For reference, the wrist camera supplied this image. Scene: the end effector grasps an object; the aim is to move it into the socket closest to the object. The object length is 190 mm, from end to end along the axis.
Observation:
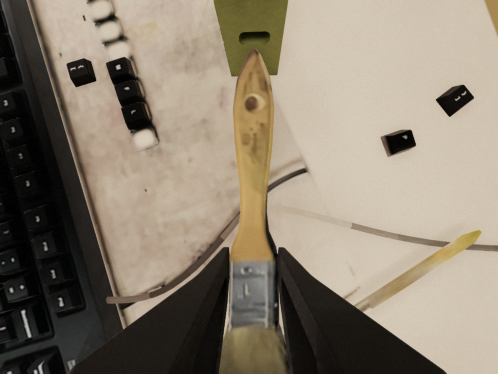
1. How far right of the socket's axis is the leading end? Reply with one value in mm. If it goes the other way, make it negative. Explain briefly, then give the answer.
Leading end at [254, 50], socket at [254, 38]
Gap along the axis ≈ 11.0 mm
Pushed straight in, it lands at [253, 31]
Its miss has a component of 0.5 px left
Scale that way ≈ 1.72 px/mm
Offset = 0.5 / 1.72 = 0.3 mm
Final answer: -0.3

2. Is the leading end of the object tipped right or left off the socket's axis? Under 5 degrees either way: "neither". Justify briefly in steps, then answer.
Leading end at [254, 50]
50 mm back along its center line: [254, 136]
If it were straight, that would be at [254, 137]
The difference has a component of 0.4 px left
At about 1.81 px/mm, that's 0.4 / 1.81 = 0.2 mm
Its tail end leans asin(0.2 / 50) = 0° that way
Final answer: neither

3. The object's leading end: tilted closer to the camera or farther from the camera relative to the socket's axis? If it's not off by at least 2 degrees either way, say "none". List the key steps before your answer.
Leading end at [254, 50]
50 mm back along its center line: [254, 136]
If it were straight, that would be at [254, 137]
The difference has a component of 1.4 px closer to the camera
At about 0.48 px/mm, that's 1.4 / 0.48 = 2.9 mm
Its tail end leans asin(2.9 / 50) = 3° that way, so its leading end points farther from the camera
Final answer: farther

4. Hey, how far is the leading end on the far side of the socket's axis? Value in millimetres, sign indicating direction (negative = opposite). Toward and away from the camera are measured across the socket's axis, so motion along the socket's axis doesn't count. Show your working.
Leading end at [254, 50], socket at [254, 38]
Gap along the axis ≈ 11.0 mm
Pushed straight in, it lands at [253, 31]
Its miss has a component of 7.0 px closer to the camera
Scale that way ≈ 1.25 px/mm
Offset = 7.0 / 1.25 = 5.6 mm
Final answer: -5.6
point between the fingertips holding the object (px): [253, 256]
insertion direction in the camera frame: [0.00, -1.00, 0.04]
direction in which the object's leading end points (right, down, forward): [0.00, -1.00, 0.09]
